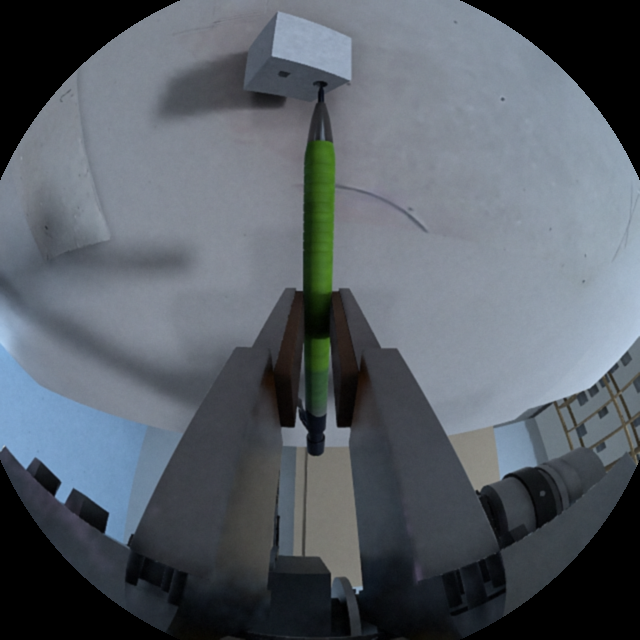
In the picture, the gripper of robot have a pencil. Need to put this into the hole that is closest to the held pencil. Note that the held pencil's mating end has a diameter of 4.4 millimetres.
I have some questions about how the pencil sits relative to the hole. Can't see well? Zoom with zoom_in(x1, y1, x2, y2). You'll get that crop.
zoom_in(270, 50, 370, 150)
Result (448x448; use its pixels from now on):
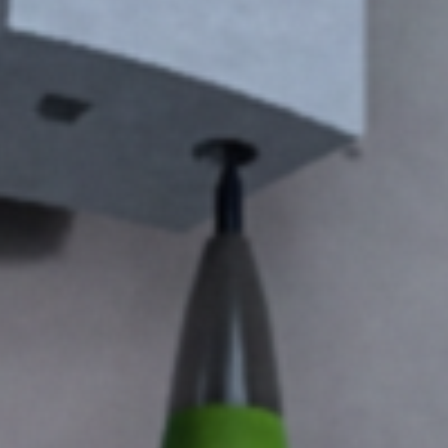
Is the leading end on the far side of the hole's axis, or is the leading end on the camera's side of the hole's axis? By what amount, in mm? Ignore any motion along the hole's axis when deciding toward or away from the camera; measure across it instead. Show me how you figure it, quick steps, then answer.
Leading end at (230, 157), hole at (225, 153)
Gap along the axis ≈ 2.8 mm
Pushed straight in, it lands at (231, 129)
Its miss has a component of 23.8 px towards the camera
Scale that way ≈ 5.98 px/mm
Offset = 23.8 / 5.98 = 4.0 mm
Answer: Camera's side, 4.0 mm
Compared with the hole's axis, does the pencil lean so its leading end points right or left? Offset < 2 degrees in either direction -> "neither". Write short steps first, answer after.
Leading end at (230, 157)
10 mm back along its center line: (227, 265)
If it were straight, that would be at (226, 266)
The difference has a component of 0.9 px right
At about 14.38 px/mm, that's 0.9 / 14.38 = 0.1 mm
Its tail end leans asin(0.1 / 10) = 1° that way, so its leading end points left
Answer: neither
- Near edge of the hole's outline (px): (225, 138)
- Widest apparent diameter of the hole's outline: 67 px
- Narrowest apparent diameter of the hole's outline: 29 px
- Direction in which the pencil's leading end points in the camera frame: [0.02, -0.91, -0.41]
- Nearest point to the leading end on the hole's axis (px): (224, 180)
